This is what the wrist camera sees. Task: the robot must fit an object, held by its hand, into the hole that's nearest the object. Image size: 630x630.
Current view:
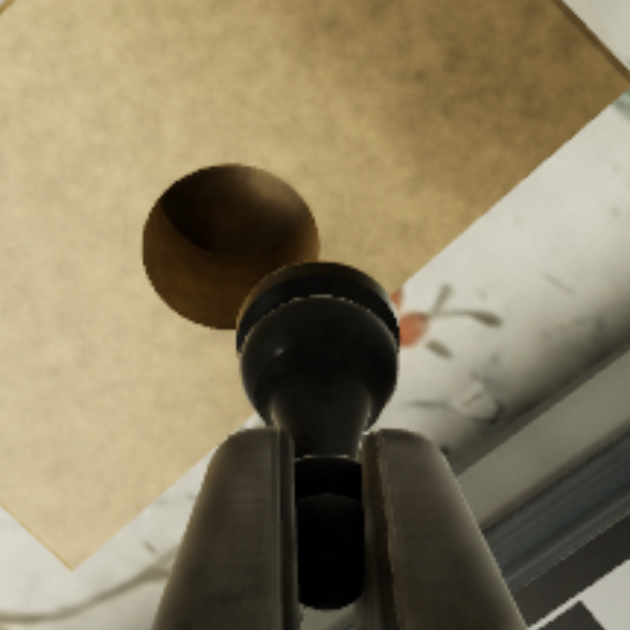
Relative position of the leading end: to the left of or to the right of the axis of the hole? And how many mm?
7.4 mm right
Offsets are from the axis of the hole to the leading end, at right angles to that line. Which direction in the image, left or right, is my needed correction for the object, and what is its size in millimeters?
Left, 7.4 mm
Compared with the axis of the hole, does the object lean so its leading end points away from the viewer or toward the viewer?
Toward
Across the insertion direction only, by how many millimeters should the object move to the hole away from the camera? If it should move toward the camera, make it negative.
+5.4 mm
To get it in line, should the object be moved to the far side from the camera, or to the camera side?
To the far side from the camera, 5.4 mm.
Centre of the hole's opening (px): [230, 248]
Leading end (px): [317, 324]
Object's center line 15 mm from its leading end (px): [323, 479]
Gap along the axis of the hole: 22.4 mm
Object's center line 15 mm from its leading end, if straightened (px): [321, 446]
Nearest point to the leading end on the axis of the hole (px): [218, 388]
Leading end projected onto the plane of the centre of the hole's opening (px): [313, 194]
